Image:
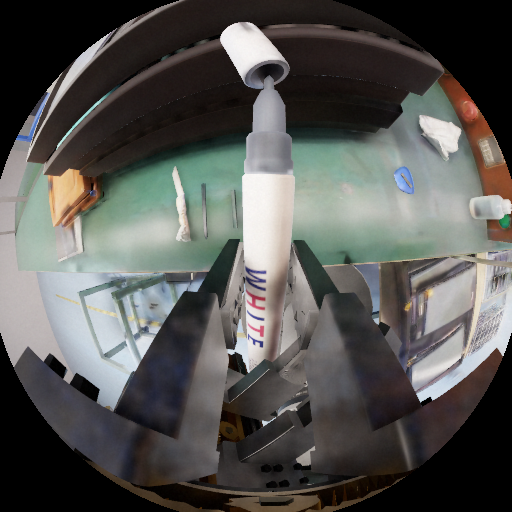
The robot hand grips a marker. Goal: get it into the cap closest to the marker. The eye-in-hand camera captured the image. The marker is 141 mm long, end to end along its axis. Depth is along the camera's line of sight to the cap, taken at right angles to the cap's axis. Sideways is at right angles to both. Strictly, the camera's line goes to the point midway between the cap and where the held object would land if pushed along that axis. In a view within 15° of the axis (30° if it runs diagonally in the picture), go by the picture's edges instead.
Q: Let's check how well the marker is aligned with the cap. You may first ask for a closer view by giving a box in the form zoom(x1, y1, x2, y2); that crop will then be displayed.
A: zoom(230, 40, 340, 150)
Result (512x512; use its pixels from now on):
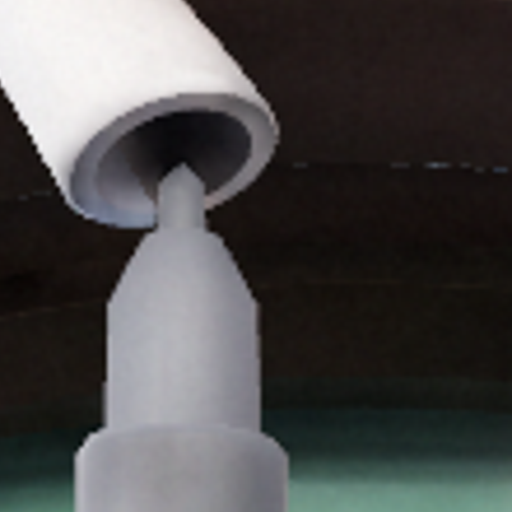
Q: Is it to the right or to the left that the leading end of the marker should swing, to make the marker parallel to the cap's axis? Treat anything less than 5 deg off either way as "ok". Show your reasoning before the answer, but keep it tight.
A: Leading end at (181, 166)
20 mm back along its center line: (182, 420)
If it were straight, that would be at (304, 385)
The difference has a component of 127.2 px to the left
At about 15.6 px/mm, that's 127.2 / 15.6 = 8.2 mm
Its tail end leans asin(8.2 / 20) = 24° that way, so its leading end points to the right
Final answer: Left
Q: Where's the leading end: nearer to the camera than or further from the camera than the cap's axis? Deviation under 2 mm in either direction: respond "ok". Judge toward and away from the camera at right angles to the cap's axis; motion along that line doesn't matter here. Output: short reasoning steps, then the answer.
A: Leading end at (181, 166), cap at (174, 163)
Gap along the axis ≈ 0.3 mm
Pushed straight in, it lands at (179, 163)
Its miss has a component of 2.7 px further from the camera
Scale that way ≈ 8.43 px/mm
Offset = 2.7 / 8.43 = 0.3 mm
Final answer: ok
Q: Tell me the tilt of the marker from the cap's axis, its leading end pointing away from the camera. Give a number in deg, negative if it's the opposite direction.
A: -6
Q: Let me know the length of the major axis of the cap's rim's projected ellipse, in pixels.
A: 164
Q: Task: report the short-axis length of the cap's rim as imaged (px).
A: 93
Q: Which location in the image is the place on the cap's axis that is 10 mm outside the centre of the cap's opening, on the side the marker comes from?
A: (233, 261)
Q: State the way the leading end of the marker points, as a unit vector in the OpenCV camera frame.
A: [0.00, -0.89, -0.45]
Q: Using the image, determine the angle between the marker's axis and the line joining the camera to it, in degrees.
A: 61
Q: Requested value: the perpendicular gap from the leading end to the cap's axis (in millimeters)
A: 0.5
